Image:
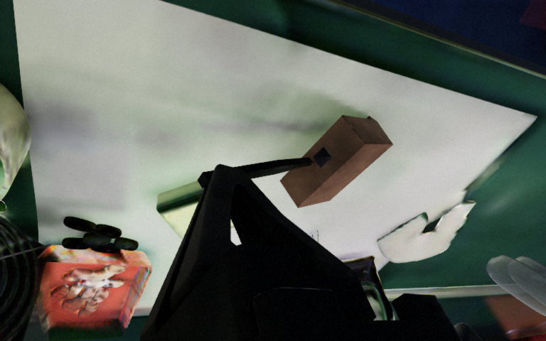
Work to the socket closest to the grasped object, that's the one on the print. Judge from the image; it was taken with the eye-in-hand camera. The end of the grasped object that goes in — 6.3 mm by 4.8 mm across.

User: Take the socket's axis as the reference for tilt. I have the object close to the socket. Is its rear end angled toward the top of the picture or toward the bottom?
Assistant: Bottom
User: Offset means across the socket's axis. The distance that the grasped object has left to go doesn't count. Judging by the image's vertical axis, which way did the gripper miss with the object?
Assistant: Down
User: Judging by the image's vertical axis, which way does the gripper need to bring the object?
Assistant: Up
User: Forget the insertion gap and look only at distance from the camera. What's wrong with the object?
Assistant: Too far from the camera.
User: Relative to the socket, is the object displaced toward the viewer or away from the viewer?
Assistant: Away from the viewer
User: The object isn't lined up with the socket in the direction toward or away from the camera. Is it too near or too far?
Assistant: Too far
